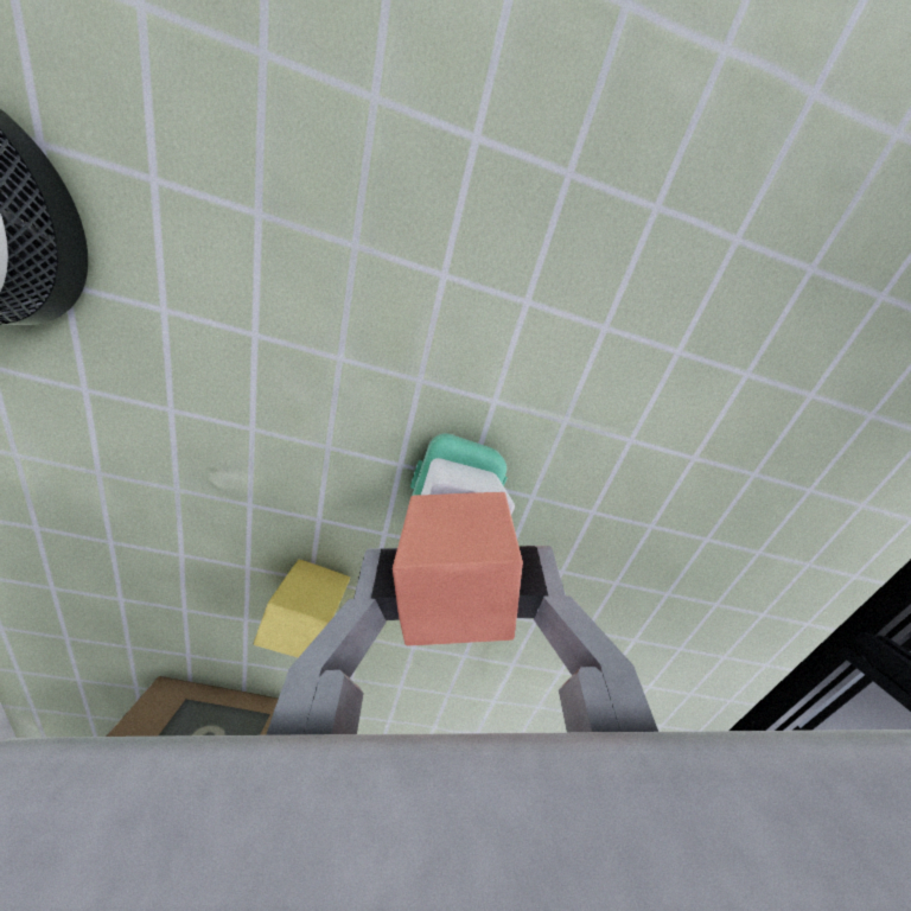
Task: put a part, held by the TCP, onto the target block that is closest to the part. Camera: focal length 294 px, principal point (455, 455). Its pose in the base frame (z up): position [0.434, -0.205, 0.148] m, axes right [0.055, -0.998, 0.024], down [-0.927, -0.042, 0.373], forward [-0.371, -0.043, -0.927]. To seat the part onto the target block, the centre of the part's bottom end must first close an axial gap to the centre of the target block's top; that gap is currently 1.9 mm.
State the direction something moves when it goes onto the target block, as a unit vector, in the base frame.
[0.00, 0.00, -1.00]

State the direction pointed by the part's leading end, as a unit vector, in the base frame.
[0.09, -0.01, -1.00]

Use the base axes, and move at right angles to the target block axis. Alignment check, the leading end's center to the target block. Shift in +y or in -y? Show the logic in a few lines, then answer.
Move right ≈ 1.9 mm, along [0.12, -0.99, 0.00]
Move away from the camera ≈ 0.1 mm, along [-0.99, -0.12, 0.00]
y: 1.9 × -0.99 + 0.1 × -0.12 = -1.9 mm
Answer: -y

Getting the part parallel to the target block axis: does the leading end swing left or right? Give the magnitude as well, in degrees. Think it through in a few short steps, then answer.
Leading end at (459, 529)
30 mm back along its center line: (461, 598)
If it were straight, that would be at (462, 591)
The difference has a component of 1.9 px left
At about 3.36 px/mm, that's 1.9 / 3.36 = 0.6 mm
Its rear end leans asin(0.6 / 30) = 1° that way, so its leading end points right
Answer: left, 1°

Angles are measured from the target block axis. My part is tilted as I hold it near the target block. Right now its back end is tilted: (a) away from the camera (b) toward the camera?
a

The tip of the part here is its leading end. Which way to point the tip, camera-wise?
Away from the camera.

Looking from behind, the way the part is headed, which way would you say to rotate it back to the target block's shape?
Clockwise.

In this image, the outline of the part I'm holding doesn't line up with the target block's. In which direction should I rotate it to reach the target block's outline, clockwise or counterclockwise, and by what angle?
Clockwise, 18°.

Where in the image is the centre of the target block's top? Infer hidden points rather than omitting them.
(463, 526)

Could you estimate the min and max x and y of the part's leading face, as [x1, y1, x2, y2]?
[410, 491, 505, 563]

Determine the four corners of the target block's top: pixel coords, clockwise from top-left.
(434, 481), (517, 502), (489, 566), (412, 549)

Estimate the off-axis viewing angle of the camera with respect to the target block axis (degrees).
36°

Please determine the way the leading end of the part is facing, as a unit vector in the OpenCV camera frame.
[-0.01, -0.46, 0.89]

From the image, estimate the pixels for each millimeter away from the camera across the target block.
2.1

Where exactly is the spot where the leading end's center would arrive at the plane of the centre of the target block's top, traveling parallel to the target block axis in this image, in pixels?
(459, 527)
